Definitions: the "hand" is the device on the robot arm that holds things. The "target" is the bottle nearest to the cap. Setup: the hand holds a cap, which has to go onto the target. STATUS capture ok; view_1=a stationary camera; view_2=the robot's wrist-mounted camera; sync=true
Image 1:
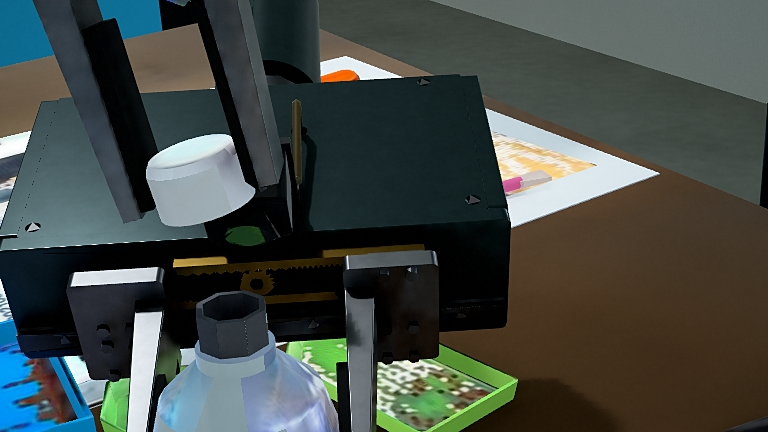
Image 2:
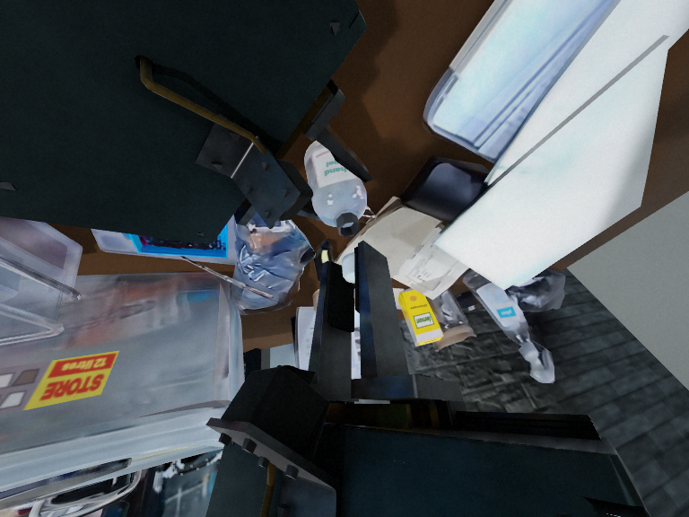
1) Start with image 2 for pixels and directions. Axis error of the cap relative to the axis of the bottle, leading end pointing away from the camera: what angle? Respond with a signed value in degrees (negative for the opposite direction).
-5
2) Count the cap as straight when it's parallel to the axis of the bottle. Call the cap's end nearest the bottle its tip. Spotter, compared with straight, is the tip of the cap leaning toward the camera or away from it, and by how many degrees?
Toward the camera, 5°
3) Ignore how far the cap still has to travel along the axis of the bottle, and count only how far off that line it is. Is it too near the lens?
No
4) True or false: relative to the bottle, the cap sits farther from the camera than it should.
True
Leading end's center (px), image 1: (208, 204)
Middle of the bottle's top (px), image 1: (230, 306)
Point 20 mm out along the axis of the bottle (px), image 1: (221, 228)
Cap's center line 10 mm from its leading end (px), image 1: (194, 163)
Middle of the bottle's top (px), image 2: (349, 229)
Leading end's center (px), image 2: (358, 259)
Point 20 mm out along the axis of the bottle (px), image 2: (356, 250)
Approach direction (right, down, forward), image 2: [-0.22, -0.78, 0.59]
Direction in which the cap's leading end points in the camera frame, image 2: [-0.06, -0.87, 0.50]
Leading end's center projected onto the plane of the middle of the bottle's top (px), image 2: (348, 232)
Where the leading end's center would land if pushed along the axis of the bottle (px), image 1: (221, 310)
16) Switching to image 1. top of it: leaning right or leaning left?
left
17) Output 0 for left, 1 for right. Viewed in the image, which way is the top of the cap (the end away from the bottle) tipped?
0
